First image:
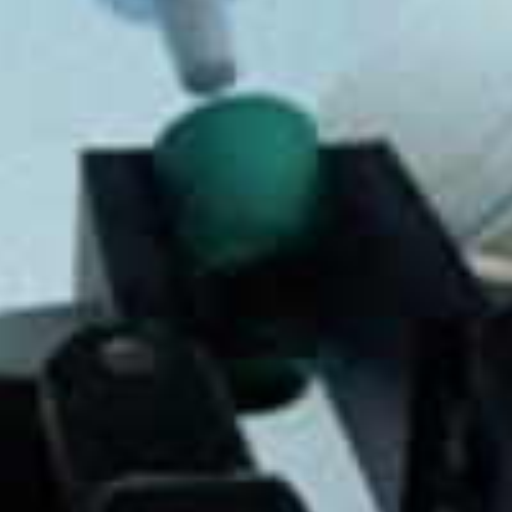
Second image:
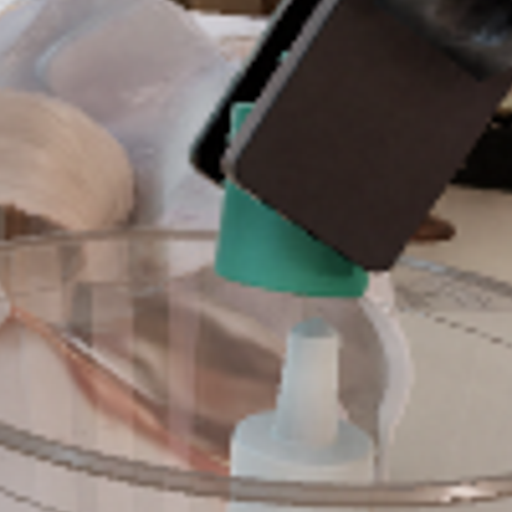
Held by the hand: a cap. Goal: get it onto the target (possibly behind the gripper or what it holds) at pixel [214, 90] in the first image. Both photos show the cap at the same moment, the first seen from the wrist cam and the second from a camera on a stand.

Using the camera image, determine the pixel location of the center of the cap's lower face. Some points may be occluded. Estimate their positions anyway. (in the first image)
(230, 153)
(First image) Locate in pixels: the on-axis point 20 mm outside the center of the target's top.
(265, 262)
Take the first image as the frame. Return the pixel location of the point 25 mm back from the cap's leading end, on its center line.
(255, 363)
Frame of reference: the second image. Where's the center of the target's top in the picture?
(316, 320)
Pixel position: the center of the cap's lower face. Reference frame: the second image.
(288, 287)
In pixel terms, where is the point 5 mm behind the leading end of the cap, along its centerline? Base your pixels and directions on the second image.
(295, 246)
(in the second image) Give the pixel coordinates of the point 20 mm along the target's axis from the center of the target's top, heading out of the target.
(334, 160)
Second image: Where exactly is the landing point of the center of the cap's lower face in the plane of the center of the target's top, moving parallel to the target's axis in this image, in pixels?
(284, 322)
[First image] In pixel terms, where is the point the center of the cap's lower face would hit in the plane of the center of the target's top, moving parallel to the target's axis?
(219, 116)
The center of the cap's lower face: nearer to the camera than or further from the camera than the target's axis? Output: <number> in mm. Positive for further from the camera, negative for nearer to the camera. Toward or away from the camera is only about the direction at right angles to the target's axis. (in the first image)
4
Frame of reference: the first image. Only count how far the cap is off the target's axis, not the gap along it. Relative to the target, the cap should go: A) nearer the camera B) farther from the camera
A
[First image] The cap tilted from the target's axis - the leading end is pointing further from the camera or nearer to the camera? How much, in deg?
Further, 8 deg
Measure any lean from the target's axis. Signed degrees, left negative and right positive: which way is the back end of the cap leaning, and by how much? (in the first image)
-7°
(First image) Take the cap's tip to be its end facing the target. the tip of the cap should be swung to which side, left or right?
left
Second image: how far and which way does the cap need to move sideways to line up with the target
4 mm right
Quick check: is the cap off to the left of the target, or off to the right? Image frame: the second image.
It's off to the left.
